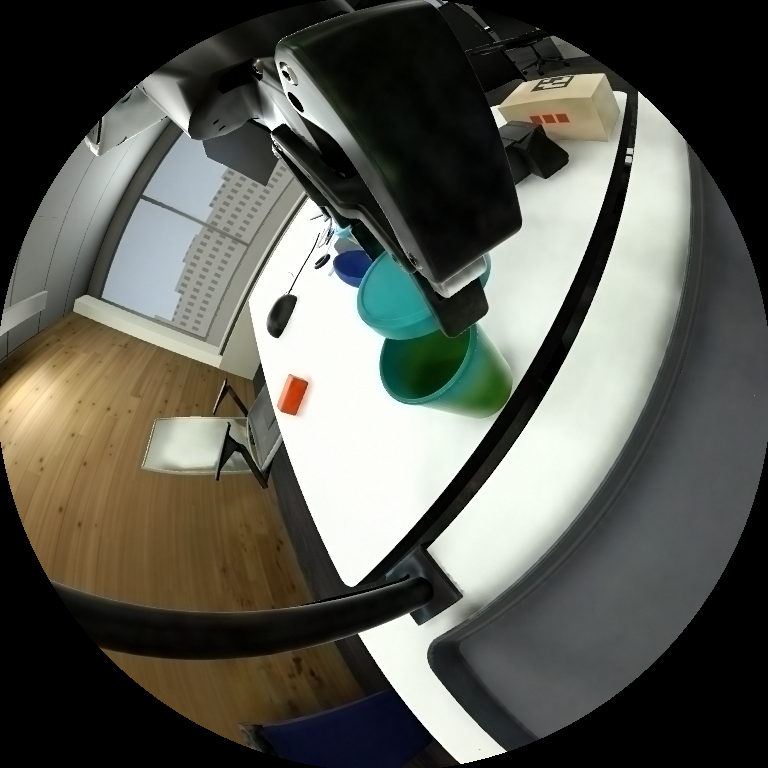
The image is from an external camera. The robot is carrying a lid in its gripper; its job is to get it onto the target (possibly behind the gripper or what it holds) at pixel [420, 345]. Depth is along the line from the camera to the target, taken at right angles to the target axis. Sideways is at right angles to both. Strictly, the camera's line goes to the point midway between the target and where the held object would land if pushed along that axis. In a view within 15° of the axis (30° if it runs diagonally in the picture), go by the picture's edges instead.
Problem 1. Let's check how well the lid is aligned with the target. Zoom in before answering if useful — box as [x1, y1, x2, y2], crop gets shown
[270, 170, 590, 490]
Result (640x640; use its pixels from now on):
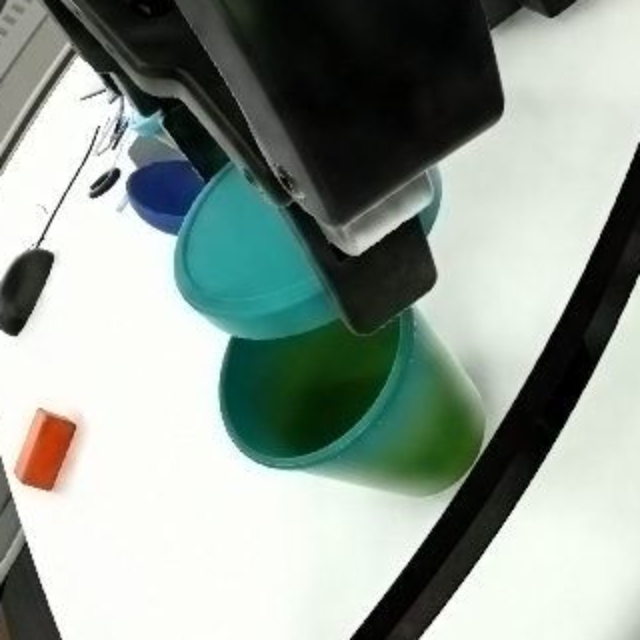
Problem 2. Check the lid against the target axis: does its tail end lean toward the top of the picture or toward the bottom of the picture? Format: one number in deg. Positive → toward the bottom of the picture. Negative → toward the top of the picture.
-9.9
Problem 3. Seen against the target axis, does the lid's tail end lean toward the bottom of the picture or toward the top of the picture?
up
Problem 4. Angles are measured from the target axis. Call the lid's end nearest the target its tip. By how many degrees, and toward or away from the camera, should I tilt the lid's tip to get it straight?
1.8 degrees, toward the camera.
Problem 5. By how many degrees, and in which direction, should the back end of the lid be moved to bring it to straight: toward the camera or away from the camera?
1.8°, away from the camera
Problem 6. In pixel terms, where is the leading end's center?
[306, 220]
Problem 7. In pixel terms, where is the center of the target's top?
[301, 350]
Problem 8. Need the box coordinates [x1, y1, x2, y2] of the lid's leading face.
[194, 128, 441, 340]
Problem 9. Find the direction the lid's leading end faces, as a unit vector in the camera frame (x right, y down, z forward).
[0.58, 0.40, 0.71]
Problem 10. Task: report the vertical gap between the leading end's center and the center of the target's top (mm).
20
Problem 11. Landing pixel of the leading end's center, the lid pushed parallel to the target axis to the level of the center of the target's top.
[351, 260]
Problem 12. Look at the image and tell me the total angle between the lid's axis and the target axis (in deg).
10.0
